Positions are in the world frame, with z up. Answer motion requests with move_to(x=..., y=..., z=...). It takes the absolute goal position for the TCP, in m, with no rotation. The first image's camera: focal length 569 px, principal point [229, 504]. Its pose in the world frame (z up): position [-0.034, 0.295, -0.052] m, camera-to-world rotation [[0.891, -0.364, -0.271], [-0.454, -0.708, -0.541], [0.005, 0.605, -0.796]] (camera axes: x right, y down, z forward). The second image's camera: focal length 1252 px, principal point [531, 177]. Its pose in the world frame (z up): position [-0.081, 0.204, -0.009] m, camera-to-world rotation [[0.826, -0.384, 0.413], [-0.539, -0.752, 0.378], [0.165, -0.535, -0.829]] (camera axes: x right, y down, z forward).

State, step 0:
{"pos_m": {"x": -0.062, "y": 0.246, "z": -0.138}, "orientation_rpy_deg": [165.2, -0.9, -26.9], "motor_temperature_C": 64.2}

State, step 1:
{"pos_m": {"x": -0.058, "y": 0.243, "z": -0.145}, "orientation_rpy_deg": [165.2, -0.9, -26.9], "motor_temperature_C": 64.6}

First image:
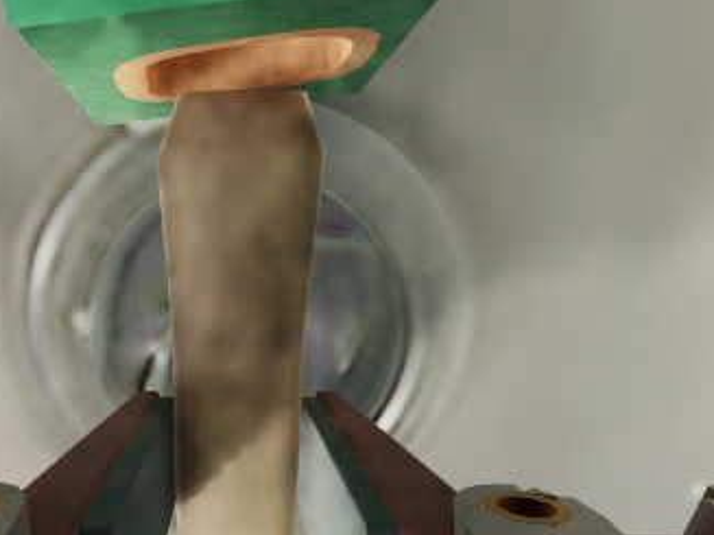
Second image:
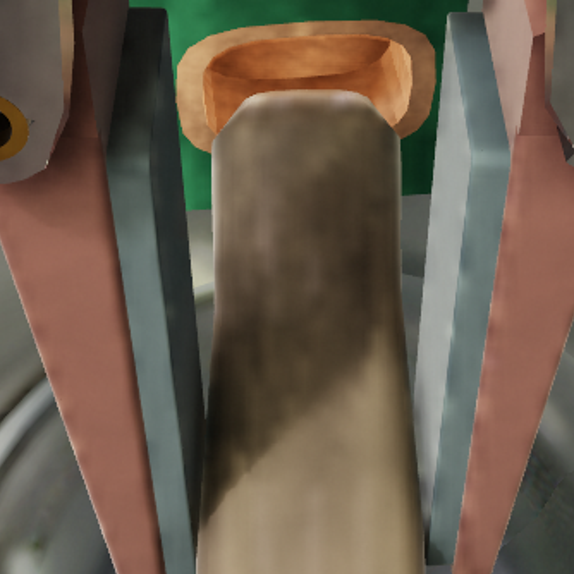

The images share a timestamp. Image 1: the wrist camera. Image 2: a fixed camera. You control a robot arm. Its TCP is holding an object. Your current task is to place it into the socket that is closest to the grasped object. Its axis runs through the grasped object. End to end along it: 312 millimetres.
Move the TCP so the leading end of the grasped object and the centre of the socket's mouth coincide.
move_to(x=-0.057, y=0.245, z=-0.143)
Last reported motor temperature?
64.6 C
